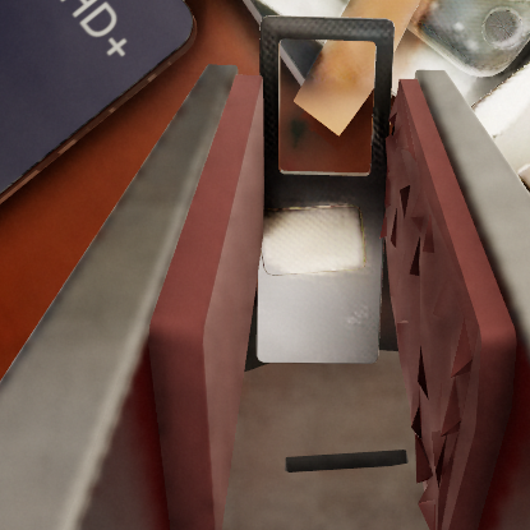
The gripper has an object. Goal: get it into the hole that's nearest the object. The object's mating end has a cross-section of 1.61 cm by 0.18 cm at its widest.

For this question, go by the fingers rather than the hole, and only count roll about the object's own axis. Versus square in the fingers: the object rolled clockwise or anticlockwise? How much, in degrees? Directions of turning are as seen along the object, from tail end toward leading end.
2° clockwise

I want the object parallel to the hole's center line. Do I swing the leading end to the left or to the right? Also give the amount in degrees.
6° right

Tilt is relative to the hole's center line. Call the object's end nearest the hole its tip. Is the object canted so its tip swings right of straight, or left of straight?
Left

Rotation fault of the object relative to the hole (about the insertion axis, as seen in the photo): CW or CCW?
CW

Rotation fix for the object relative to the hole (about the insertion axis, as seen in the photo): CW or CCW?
CCW

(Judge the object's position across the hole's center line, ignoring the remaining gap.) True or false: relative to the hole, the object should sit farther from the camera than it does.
True

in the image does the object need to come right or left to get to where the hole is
right

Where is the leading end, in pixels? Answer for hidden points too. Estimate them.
[317, 362]

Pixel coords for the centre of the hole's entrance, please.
[345, 461]

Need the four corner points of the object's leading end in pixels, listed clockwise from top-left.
[257, 356], [377, 362], [378, 368], [256, 363]

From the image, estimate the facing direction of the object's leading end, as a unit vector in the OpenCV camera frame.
[-0.01, 0.98, 0.22]

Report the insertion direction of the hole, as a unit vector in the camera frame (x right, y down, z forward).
[0.09, 0.97, 0.21]

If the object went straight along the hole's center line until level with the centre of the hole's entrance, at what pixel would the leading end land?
[328, 479]

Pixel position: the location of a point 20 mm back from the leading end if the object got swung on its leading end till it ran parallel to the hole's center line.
[302, 218]

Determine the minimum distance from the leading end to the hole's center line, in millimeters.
4.3
